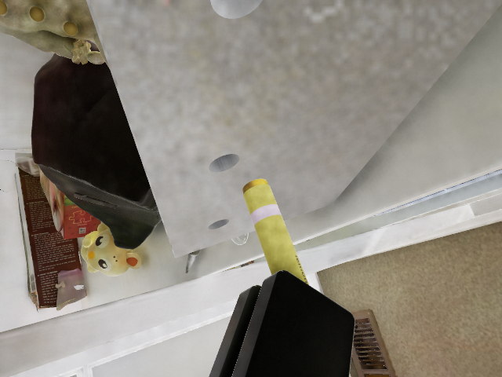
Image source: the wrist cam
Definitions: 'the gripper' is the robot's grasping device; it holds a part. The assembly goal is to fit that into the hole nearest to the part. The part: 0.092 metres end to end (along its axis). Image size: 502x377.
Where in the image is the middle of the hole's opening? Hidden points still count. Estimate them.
[224, 163]
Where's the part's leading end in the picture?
[254, 185]
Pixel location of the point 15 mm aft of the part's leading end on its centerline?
[273, 234]
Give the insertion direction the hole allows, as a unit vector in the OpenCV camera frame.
[-0.36, -0.86, 0.35]
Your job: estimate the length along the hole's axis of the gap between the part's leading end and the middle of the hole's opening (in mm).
9.5
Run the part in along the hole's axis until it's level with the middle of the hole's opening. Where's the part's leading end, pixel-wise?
[242, 156]
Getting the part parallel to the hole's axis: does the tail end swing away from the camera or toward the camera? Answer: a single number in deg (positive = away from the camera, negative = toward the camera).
+2
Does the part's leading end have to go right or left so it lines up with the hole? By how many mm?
5.5 mm left
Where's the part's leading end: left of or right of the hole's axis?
Right
